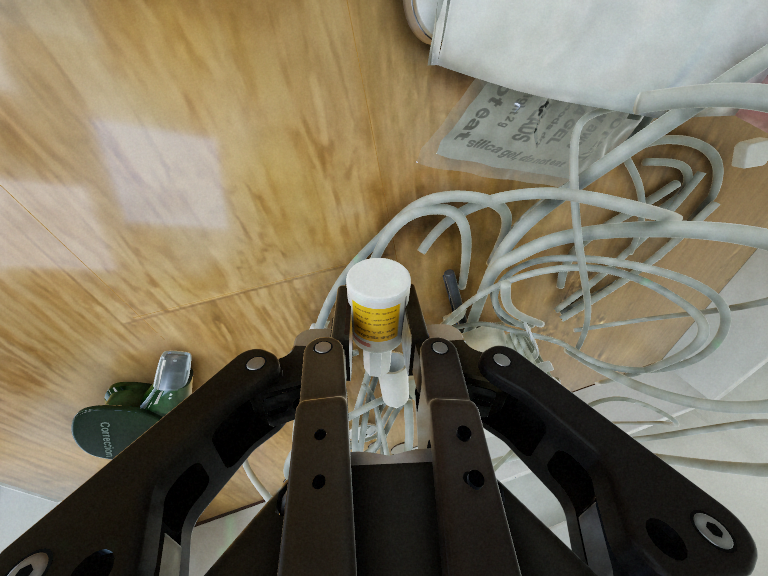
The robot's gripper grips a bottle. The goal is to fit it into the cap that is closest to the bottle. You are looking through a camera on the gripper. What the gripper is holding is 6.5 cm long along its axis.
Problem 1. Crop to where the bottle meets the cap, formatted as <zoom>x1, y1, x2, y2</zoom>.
<zoom>300, 250, 460, 410</zoom>
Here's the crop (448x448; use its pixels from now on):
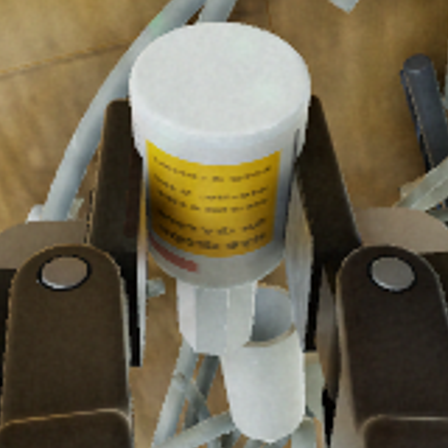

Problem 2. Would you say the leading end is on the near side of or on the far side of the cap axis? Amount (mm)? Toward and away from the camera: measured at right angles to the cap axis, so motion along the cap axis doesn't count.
Near side, 9.2 mm

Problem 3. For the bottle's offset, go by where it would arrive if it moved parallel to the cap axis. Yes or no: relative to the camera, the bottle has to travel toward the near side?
No

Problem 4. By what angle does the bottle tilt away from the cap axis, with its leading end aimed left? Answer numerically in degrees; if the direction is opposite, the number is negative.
6

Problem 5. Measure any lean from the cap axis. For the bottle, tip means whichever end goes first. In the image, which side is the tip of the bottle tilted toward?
Left

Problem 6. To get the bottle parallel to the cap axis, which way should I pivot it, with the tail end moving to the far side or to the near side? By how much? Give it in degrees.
Far side, 16°

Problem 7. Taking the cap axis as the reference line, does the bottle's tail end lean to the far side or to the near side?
Near side

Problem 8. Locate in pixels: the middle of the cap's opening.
[256, 314]

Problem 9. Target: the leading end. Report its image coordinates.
[216, 322]

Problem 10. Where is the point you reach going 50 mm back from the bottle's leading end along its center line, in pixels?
[219, 146]

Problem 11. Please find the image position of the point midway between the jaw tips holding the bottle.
[215, 140]

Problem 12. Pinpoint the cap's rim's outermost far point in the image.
[252, 288]

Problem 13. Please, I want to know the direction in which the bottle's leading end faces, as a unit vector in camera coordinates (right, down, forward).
[-0.02, 0.73, 0.68]

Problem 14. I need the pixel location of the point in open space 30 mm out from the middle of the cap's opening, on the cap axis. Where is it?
[243, 197]

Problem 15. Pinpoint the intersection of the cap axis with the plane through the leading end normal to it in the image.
[253, 285]

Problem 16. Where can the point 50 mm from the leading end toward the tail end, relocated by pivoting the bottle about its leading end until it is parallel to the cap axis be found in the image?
[183, 98]

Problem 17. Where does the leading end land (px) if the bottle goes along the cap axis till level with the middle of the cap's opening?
[221, 351]

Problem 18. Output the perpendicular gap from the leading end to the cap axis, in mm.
12.5 mm
